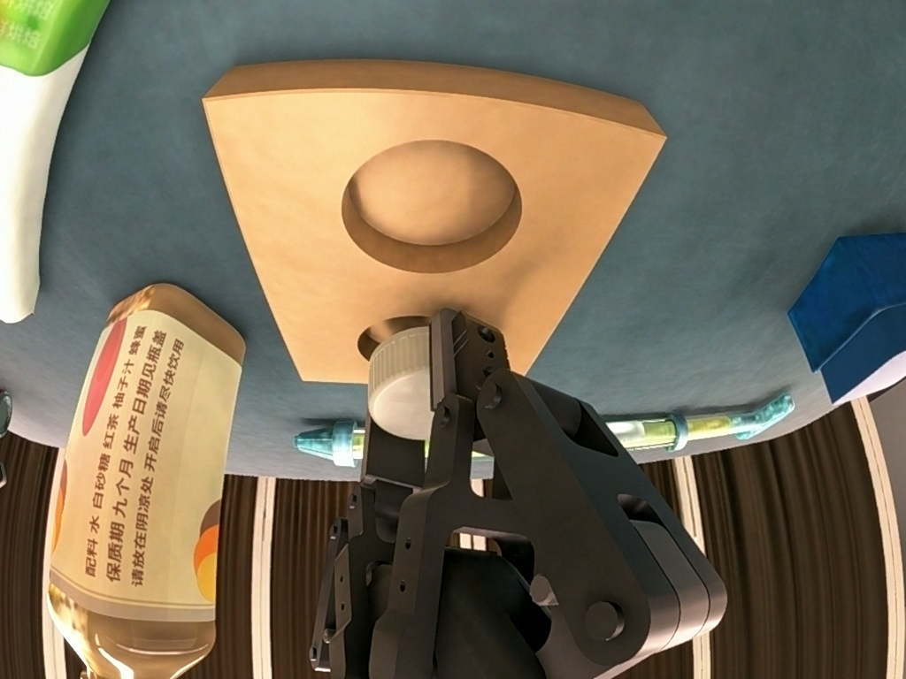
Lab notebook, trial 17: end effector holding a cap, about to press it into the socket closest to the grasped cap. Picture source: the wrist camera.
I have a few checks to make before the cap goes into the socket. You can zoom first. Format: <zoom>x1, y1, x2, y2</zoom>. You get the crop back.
<zoom>260, 270, 500, 510</zoom>
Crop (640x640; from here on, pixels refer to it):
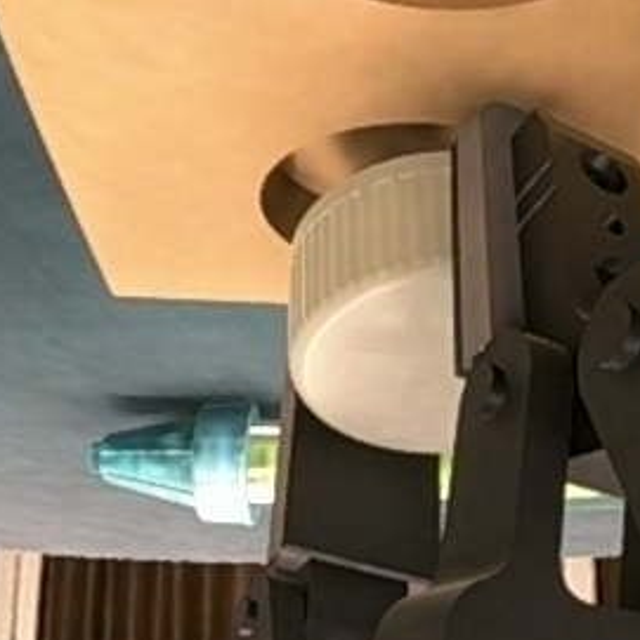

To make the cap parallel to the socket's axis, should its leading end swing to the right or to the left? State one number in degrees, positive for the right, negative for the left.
3.4

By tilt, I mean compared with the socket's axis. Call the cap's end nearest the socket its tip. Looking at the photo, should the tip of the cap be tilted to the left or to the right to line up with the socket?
To the right.

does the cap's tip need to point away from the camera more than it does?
no

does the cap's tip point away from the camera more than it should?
yes

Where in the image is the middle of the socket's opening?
(416, 209)

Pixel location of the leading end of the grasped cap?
(443, 261)

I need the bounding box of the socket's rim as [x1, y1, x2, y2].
[260, 122, 571, 276]

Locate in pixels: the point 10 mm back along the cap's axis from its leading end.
(448, 319)

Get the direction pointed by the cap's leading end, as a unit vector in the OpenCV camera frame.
[-0.11, -0.70, 0.70]

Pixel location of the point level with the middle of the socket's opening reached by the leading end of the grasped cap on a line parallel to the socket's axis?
(442, 205)

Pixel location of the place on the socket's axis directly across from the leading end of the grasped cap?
(415, 265)
